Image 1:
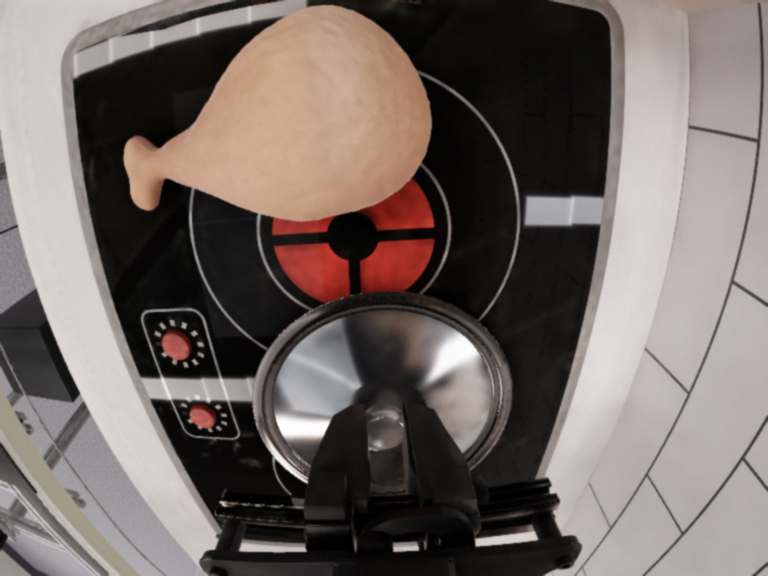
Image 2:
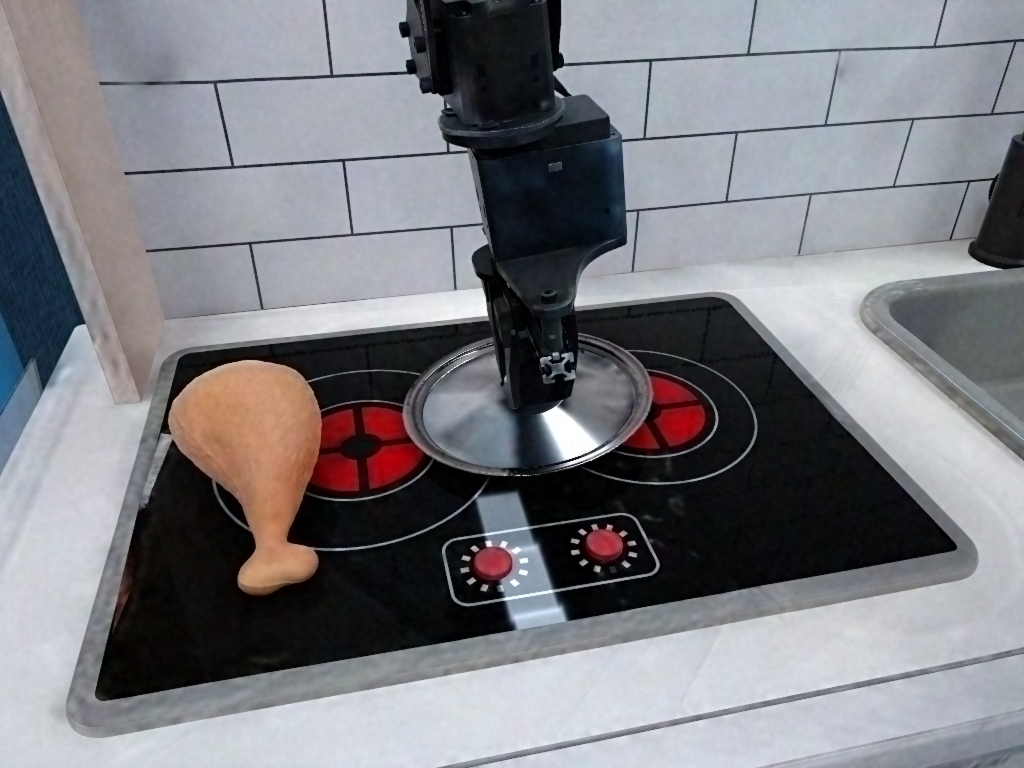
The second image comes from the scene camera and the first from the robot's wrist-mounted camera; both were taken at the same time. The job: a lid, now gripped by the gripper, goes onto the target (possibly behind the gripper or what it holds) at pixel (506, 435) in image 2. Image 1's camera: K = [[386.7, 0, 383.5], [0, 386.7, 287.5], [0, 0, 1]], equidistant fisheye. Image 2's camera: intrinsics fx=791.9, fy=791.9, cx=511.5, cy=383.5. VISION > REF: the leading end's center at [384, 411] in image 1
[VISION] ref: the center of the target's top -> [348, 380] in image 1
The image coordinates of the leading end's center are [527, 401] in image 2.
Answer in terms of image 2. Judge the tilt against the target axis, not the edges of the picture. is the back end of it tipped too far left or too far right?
left
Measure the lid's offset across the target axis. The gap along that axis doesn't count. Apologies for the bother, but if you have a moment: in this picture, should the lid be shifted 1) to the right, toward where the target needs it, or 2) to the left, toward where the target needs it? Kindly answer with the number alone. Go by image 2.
2
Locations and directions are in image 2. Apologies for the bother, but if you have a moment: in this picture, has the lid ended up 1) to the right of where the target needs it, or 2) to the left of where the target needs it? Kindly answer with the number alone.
1
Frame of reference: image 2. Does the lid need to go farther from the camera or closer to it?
Closer to the camera, by 15 mm.
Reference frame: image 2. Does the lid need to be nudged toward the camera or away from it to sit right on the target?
Toward it
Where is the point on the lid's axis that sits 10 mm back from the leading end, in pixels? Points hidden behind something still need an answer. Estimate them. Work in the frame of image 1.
[385, 427]
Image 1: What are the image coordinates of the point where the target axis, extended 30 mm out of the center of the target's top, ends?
[344, 438]
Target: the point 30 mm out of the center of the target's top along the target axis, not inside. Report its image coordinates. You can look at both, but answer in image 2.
[505, 371]
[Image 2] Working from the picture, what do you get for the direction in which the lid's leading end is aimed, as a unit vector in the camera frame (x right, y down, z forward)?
[0.11, 0.82, 0.56]
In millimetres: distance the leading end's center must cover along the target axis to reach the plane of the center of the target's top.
6 mm
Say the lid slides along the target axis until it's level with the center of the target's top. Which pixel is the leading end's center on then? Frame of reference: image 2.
[527, 412]
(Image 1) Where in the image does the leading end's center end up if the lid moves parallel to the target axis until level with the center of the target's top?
[383, 401]
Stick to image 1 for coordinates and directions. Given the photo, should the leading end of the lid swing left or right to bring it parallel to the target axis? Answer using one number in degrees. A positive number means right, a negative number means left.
1
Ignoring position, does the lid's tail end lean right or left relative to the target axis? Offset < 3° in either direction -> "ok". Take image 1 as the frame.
ok
